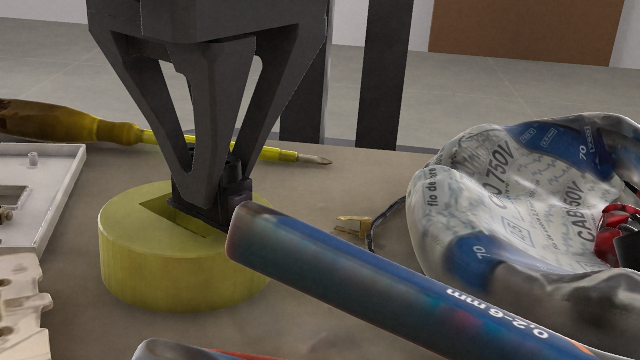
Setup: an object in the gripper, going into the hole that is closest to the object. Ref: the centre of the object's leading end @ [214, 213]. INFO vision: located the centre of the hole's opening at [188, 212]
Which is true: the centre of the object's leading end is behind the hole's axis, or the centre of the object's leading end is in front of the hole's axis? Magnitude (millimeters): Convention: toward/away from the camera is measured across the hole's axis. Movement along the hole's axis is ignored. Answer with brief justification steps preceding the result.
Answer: Leading end at [214, 213], hole at [188, 212]
Gap along the axis ≈ 4.8 mm
Pushed straight in, it lands at [214, 223]
Its miss has a component of 10.6 px toward the viewer
Scale that way ≈ 1.07 px/mm
Offset = 10.6 / 1.07 = 9.9 mm
Answer: In front, 9.9 mm

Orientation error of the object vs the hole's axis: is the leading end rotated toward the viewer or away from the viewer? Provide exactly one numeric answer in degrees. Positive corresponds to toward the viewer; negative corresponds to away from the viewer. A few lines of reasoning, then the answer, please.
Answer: If it were straight, the object would be seen about 64° from end-on
It's seen about 64° from end-on
Its top leans 64 - 64 = 0°
Answer: 0
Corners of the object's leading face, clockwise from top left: [165, 204], [199, 192], [265, 222], [231, 236]
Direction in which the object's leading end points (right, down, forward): [-0.06, 0.92, 0.39]
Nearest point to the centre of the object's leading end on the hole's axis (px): [188, 202]
